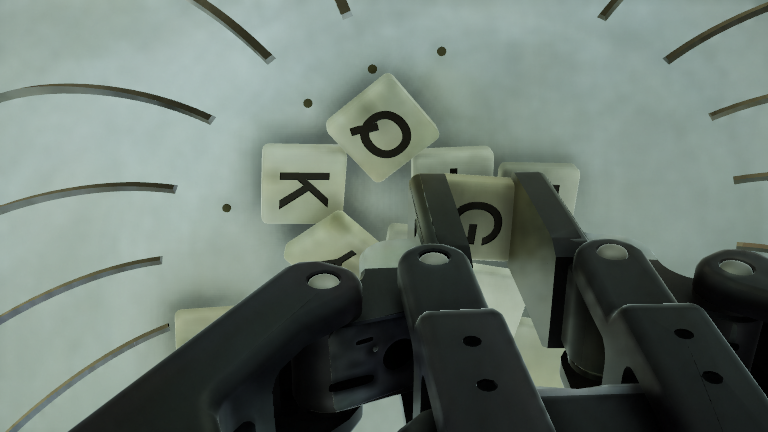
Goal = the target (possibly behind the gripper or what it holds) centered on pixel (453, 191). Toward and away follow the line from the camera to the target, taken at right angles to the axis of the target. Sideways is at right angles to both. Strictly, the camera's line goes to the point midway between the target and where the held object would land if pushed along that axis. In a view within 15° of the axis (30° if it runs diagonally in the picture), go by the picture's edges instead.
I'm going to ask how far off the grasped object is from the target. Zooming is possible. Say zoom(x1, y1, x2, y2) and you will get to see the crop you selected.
zoom(370, 100, 560, 290)
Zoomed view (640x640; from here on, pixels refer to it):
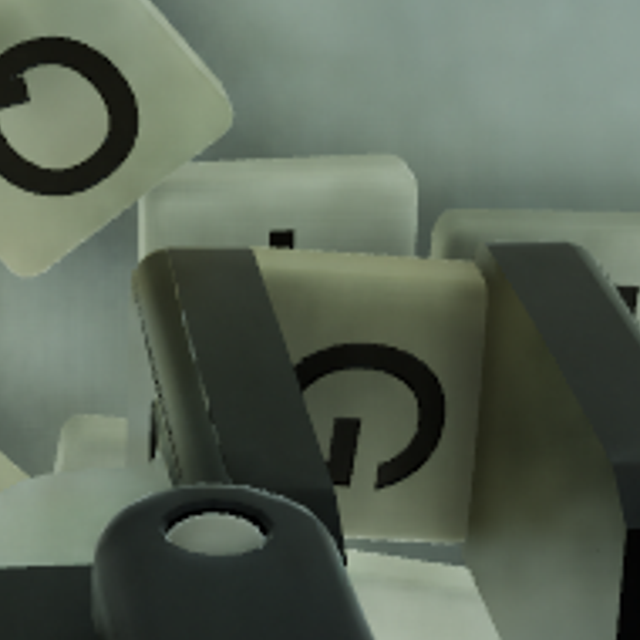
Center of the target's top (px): [281, 308]
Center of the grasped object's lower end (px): [346, 382]
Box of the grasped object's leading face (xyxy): [186, 240, 511, 516]
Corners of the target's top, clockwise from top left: [144, 185], [423, 172], [410, 424], [144, 438]
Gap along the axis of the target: 10.5 mm
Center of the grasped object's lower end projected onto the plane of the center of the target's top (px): [317, 318]
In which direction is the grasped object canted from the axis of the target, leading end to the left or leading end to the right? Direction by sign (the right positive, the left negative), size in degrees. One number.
1
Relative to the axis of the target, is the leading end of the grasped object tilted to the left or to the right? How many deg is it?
Right, 1°
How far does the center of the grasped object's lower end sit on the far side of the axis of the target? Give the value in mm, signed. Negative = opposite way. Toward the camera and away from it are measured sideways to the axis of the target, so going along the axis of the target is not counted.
1.8
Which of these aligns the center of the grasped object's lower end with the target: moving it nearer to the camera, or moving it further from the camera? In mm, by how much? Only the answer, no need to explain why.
Nearer, 1.8 mm
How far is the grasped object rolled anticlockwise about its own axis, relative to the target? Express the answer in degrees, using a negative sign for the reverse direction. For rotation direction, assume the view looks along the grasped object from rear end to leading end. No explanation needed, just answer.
-7
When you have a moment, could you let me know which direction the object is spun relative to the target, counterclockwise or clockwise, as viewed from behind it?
Clockwise
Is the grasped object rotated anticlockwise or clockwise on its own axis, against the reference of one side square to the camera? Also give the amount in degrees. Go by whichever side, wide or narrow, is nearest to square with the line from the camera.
Clockwise, 28°
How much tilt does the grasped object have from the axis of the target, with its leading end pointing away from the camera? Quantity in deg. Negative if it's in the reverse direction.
0
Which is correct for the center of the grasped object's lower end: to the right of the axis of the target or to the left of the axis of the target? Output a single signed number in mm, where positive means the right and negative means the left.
2.0
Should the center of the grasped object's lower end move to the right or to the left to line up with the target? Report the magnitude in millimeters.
Left, 2.0 mm
